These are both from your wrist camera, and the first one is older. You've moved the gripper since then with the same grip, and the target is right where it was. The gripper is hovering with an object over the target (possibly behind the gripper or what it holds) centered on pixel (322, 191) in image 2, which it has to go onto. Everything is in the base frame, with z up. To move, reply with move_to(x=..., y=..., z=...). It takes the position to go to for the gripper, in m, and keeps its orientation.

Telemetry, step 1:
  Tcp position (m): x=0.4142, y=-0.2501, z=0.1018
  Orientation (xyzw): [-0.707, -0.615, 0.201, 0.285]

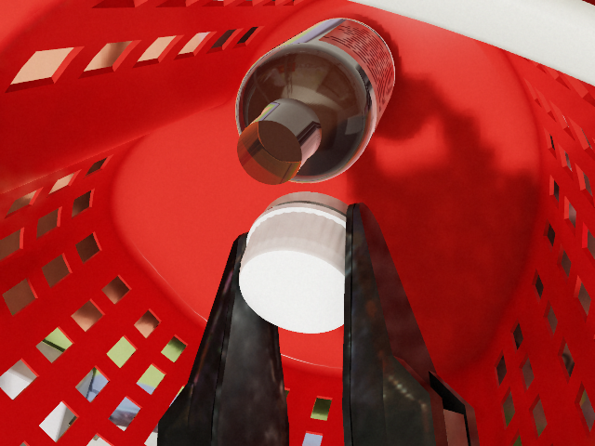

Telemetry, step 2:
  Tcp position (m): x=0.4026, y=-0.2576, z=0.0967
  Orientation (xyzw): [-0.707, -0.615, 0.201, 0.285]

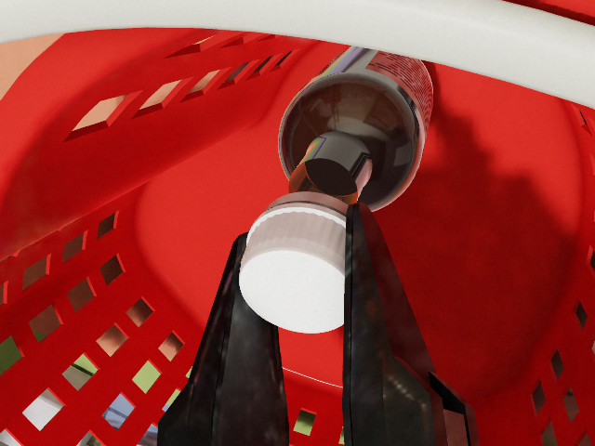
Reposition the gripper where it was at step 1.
move_to(x=0.4142, y=-0.2501, z=0.1018)
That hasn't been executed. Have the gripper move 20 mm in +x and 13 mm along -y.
move_to(x=0.4226, y=-0.2706, z=0.0967)
